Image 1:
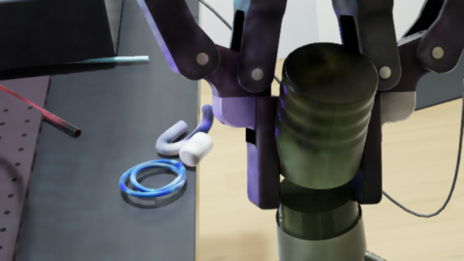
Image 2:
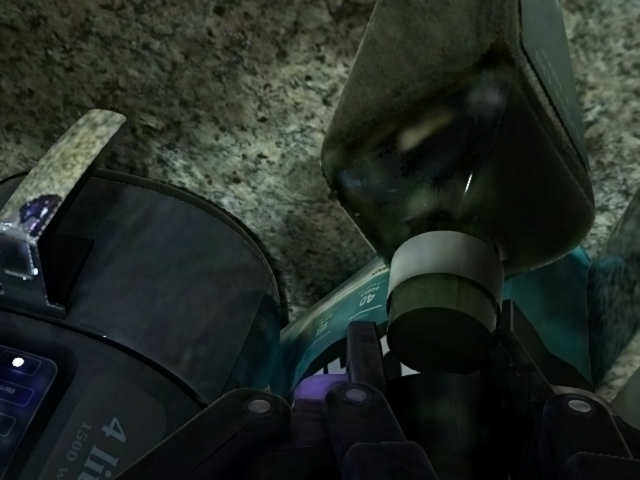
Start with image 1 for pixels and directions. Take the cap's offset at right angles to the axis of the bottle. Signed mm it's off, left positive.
-1 mm
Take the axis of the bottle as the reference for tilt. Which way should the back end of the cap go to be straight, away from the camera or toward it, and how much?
Away from the camera, 11 degrees.
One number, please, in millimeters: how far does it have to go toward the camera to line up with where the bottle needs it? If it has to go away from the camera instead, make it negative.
-2 mm
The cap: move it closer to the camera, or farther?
Farther
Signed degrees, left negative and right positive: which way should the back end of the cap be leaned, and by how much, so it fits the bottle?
-12°
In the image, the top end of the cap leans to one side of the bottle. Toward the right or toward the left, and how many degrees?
Toward the right, 12°
